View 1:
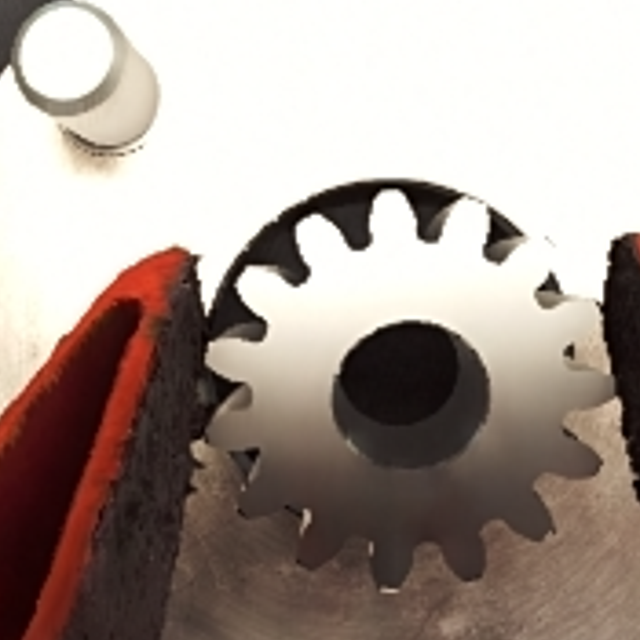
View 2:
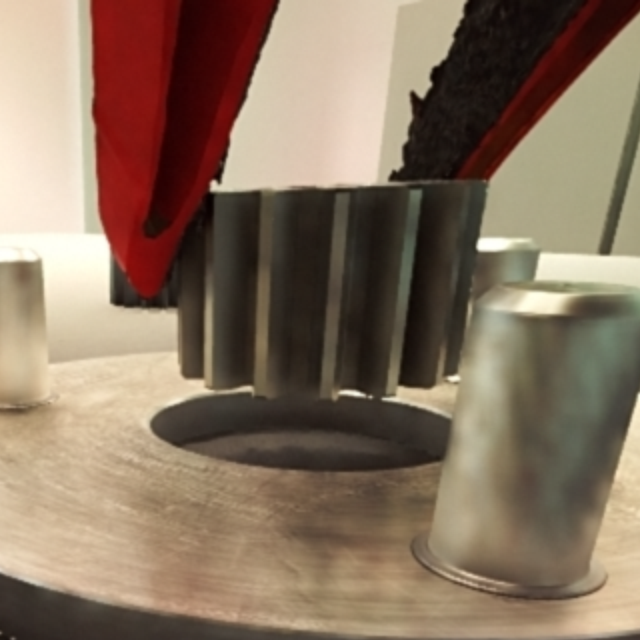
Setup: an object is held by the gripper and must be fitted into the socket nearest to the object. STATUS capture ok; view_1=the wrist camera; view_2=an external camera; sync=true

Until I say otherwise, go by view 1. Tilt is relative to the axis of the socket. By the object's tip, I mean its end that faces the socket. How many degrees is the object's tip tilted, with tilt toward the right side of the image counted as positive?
2.2°
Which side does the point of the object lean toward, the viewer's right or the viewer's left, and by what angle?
The viewer's right, 2.2°
